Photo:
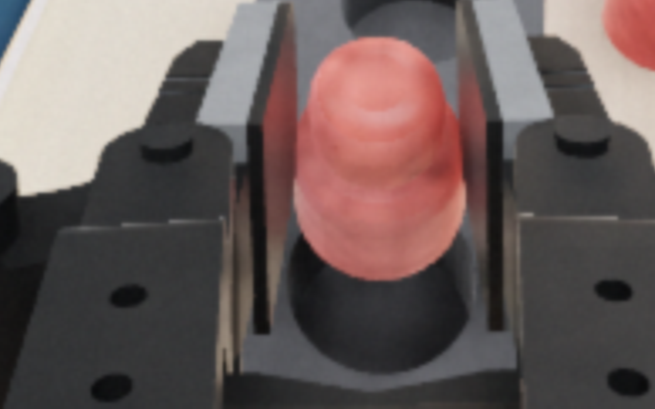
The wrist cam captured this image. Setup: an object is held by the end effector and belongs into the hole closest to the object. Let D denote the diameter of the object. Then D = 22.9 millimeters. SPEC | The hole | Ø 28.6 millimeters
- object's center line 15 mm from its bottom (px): [378, 141]
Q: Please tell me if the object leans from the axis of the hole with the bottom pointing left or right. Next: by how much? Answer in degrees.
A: 1 deg right
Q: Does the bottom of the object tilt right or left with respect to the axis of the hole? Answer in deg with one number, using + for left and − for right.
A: -1
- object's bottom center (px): [379, 196]
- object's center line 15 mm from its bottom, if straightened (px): [379, 131]
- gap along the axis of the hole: 27.4 mm
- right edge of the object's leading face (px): [464, 195]
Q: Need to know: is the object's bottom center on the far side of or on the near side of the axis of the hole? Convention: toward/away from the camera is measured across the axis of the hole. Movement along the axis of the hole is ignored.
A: near side
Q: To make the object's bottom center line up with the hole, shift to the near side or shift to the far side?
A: far side
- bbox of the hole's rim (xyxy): [287, 189, 475, 374]
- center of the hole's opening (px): [381, 276]
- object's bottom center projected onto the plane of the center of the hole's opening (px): [380, 295]
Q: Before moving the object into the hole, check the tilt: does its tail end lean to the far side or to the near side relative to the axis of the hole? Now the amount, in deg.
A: 5 deg to the near side
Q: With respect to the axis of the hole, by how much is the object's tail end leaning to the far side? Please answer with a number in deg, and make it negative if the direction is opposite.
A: -5
